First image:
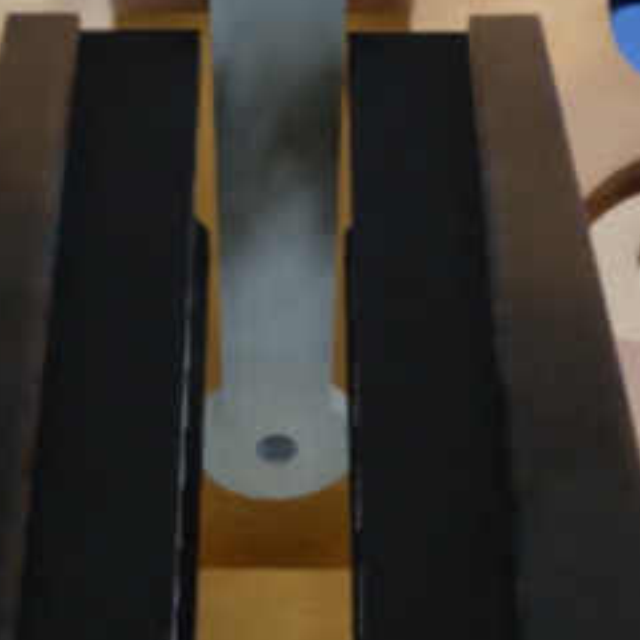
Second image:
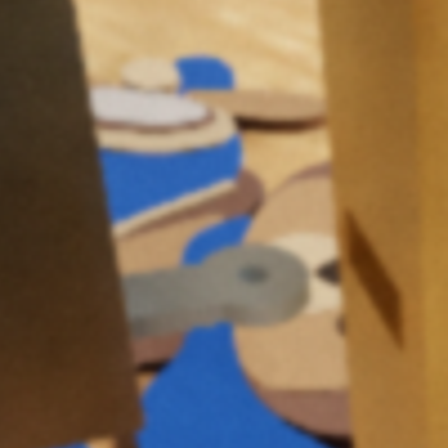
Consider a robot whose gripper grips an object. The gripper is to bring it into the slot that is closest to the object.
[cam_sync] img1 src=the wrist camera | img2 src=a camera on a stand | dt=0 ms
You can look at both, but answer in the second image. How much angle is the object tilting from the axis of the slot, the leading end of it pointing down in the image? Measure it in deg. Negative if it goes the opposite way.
1

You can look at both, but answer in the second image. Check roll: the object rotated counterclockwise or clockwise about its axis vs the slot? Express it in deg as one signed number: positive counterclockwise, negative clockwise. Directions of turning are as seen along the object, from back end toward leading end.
2

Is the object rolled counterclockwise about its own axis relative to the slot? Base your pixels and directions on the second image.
yes

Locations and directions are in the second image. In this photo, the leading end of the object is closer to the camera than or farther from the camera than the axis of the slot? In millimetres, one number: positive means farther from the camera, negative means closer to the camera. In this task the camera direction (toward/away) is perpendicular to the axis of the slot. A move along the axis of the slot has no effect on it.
-1.0

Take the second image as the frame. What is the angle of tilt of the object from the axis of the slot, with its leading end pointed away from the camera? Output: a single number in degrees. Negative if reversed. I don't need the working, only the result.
1

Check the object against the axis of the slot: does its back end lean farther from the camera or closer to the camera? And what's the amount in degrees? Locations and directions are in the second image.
1° closer

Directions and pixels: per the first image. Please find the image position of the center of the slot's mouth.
(272, 528)

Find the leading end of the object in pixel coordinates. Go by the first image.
(276, 486)

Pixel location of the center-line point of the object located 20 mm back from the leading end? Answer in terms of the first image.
(276, 300)

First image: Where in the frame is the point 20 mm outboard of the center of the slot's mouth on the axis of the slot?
(273, 348)

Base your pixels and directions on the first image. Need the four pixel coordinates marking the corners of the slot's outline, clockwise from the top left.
(163, 488), (381, 489), (384, 569), (159, 568)

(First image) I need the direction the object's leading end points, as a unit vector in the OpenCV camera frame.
[-0.01, 0.71, 0.70]

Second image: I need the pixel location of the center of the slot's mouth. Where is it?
(374, 278)

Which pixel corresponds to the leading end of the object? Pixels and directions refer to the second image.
(307, 275)

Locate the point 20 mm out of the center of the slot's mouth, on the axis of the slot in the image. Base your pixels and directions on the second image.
(193, 316)

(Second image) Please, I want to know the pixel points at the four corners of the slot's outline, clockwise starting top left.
(345, 203), (400, 294), (403, 355), (349, 264)

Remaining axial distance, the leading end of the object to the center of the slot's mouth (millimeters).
7.3 mm

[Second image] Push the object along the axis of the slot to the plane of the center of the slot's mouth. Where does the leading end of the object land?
(372, 262)

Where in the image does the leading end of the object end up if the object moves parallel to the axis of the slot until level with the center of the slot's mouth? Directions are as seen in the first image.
(276, 548)
